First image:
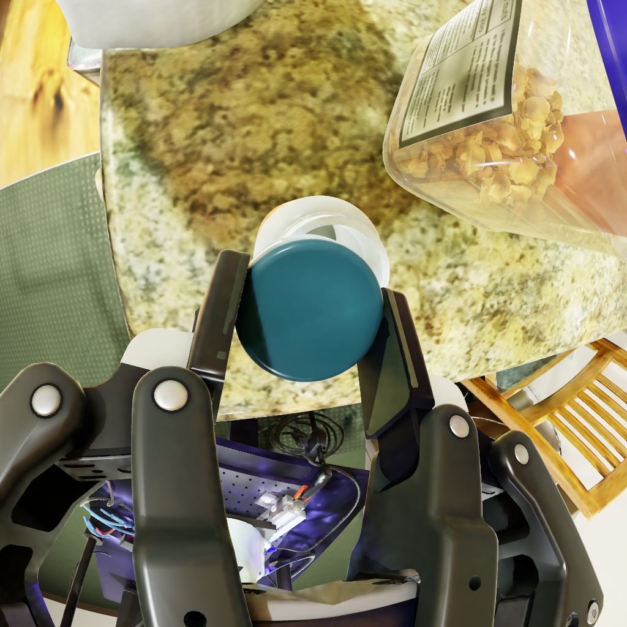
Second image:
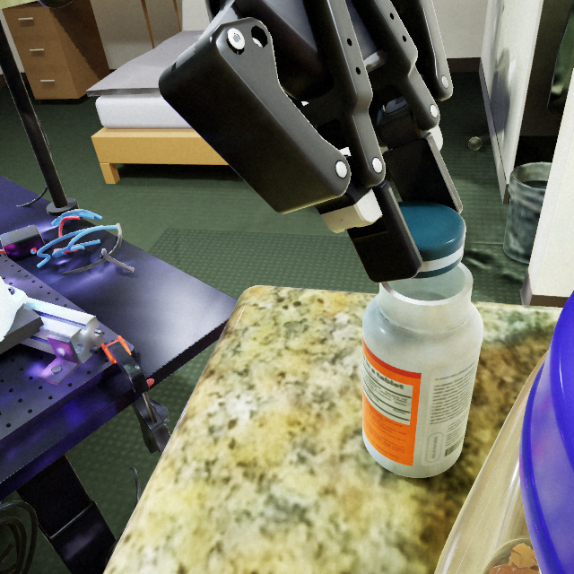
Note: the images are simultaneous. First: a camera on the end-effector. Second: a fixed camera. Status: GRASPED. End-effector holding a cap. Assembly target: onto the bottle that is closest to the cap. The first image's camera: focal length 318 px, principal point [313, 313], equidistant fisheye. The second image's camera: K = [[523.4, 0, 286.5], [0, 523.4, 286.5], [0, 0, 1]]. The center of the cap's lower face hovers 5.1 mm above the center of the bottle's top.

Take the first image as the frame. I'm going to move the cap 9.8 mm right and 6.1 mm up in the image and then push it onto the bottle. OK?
Yes. It's already straight, so go ahead.
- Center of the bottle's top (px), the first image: [334, 275]
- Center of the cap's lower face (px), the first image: [304, 301]
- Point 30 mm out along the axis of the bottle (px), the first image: [364, 305]
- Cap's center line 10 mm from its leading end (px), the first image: [309, 312]
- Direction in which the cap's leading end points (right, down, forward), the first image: [-0.16, -0.33, 0.93]
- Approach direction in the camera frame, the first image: [-0.16, -0.32, 0.93]
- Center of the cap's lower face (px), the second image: [413, 251]
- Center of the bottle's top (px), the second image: [425, 276]
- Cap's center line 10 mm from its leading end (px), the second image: [414, 230]
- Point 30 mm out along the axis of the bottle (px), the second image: [431, 210]
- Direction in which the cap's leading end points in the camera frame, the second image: [0.10, 0.80, 0.60]
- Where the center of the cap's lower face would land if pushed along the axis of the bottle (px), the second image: [412, 261]
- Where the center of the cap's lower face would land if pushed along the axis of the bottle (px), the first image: [302, 296]
